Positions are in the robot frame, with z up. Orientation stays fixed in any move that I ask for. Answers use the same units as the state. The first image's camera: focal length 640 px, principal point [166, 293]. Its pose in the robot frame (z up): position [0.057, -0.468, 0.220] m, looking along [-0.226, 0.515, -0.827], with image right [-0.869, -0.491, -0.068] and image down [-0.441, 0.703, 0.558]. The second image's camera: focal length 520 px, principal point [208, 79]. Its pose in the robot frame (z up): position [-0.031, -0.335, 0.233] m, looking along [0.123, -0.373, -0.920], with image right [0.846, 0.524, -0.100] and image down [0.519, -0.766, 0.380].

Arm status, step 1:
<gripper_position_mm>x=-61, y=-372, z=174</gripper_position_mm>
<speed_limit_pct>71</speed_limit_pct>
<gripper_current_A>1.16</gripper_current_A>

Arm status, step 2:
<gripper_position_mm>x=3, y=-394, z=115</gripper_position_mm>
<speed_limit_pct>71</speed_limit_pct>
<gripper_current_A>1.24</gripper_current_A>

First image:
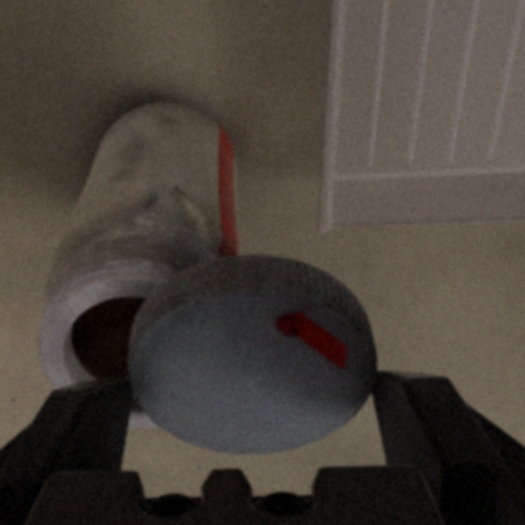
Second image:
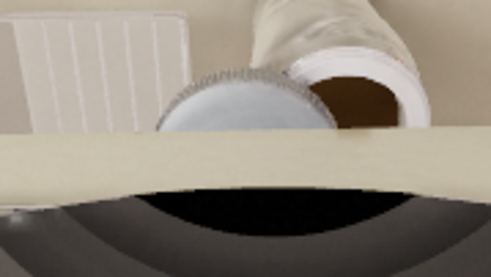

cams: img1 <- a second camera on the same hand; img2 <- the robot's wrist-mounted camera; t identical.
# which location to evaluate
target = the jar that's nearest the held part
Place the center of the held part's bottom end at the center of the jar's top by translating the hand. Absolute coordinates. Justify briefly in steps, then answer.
Now at x=3, y=-394, z=115
Move by x=18, y=19, z=-4
x: 3 + 18 = 21
y: -394 + 19 = -375
z: 115 - 4 = 111
Answer: x=21, y=-375, z=111
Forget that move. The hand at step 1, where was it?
x=-61, y=-372, z=174
